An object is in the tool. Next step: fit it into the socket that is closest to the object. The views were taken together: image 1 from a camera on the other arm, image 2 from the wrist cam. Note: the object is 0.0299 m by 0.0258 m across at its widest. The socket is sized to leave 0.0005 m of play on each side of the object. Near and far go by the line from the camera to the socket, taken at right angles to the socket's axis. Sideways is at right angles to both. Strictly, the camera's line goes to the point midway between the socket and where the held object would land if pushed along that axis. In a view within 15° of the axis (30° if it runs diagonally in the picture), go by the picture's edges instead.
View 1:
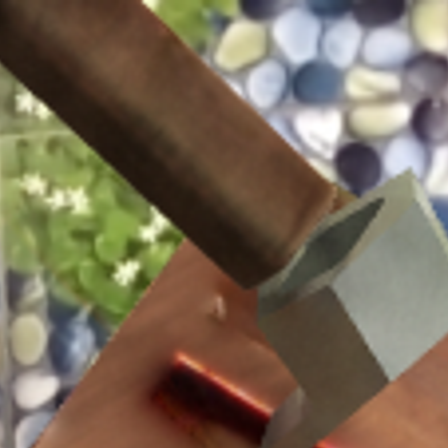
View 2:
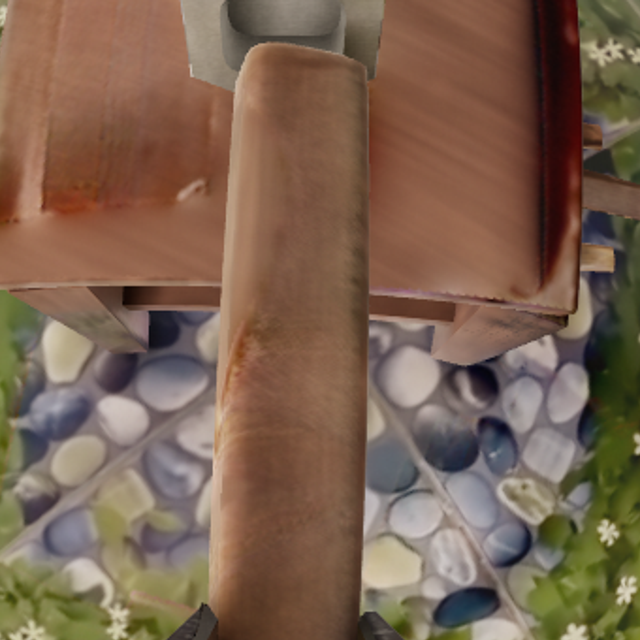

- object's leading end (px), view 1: (293, 248)
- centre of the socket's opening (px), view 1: (328, 248)
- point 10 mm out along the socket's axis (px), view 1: (314, 225)
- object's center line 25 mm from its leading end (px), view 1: (243, 200)
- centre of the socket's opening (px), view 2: (282, 35)
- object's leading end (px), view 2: (299, 71)
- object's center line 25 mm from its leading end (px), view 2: (297, 149)
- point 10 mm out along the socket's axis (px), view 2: (282, 56)
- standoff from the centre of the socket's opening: 8.4 mm
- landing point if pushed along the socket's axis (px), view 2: (299, 53)
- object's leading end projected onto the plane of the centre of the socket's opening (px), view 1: (305, 267)
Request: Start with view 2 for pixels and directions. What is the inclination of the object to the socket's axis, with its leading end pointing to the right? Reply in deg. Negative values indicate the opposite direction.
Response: 0
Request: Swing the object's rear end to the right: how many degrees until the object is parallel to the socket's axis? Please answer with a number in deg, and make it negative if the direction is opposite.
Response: 0
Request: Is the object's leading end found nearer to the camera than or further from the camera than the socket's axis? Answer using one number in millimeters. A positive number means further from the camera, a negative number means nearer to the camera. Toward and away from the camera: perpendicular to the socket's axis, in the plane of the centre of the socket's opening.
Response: 6.0
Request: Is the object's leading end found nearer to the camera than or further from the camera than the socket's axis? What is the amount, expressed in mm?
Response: 6.0 mm further
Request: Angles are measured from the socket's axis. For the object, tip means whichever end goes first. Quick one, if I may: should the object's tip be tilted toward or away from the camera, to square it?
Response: Away
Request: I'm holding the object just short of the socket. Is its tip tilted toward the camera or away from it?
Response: Toward the camera.
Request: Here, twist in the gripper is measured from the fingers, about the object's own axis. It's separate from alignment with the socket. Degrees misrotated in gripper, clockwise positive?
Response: +15°
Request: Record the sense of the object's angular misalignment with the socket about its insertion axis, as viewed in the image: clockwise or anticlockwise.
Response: clockwise
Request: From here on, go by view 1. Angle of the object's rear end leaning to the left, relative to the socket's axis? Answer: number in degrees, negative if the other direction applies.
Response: 10
